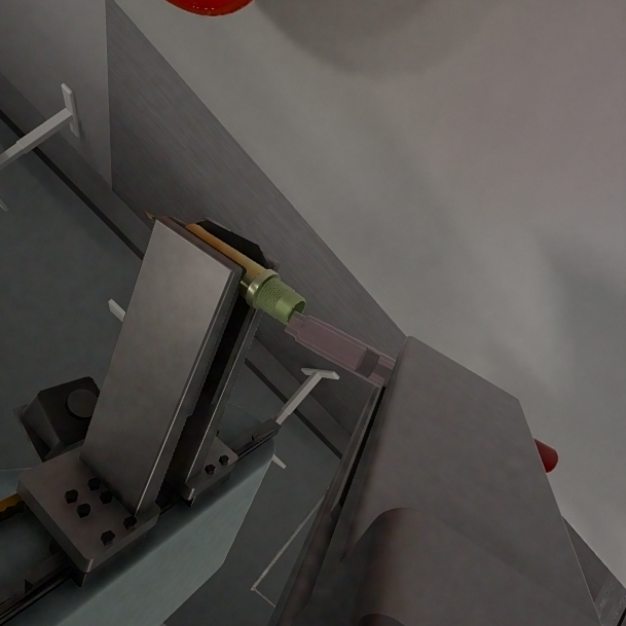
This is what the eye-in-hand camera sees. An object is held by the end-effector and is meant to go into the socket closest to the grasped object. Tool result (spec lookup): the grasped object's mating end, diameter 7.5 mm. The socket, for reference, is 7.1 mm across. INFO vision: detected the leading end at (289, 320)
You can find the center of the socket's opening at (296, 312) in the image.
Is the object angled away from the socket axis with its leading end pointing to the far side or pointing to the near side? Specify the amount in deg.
19.5° to the near side

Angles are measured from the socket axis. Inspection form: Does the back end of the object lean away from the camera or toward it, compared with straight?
The back end leans 19.5° away from the camera.

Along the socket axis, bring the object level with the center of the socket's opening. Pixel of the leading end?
(281, 315)

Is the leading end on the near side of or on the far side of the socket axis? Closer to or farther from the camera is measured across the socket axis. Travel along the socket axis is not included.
near side

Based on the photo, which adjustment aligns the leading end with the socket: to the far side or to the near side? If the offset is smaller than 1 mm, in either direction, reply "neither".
far side

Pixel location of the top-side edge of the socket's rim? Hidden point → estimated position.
(304, 301)

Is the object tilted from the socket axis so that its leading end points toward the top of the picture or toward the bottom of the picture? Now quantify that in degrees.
6.8° down

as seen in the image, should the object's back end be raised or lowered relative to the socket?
it should be lowered.

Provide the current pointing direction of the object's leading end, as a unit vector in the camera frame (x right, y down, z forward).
[-0.88, -0.48, 0.02]

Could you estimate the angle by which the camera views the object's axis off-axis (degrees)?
87.8

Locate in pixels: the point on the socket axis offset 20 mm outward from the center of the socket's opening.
(359, 356)
